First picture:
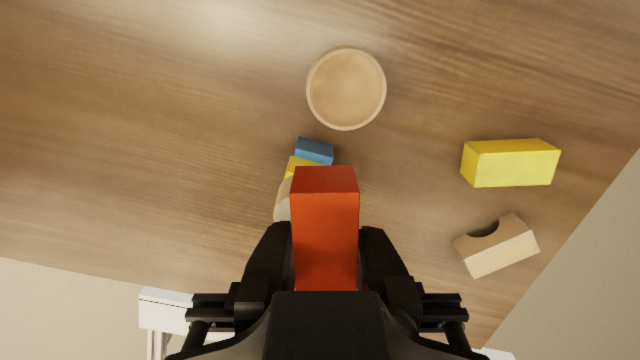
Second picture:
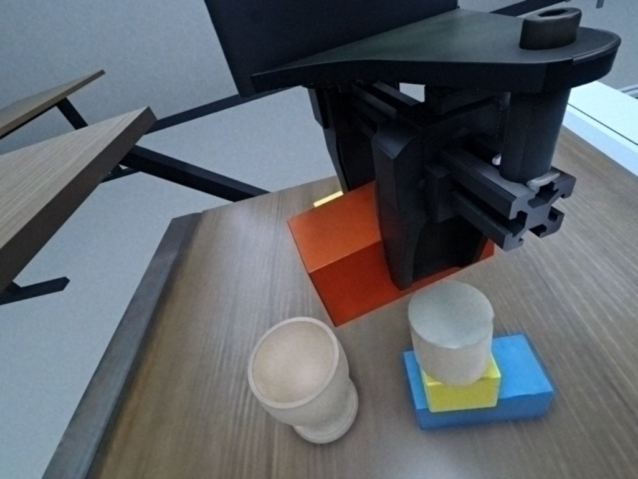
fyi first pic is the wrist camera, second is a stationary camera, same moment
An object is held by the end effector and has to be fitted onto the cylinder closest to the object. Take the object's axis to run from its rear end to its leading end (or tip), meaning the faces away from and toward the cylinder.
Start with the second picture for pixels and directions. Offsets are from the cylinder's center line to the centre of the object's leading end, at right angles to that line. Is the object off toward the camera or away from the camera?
away from the camera
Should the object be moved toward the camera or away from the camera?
toward the camera
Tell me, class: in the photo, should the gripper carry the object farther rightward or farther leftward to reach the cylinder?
It should carry it farther rightward.
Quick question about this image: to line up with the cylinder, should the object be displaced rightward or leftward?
It should be displaced rightward.
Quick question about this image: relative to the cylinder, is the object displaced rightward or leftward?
It's displaced leftward.
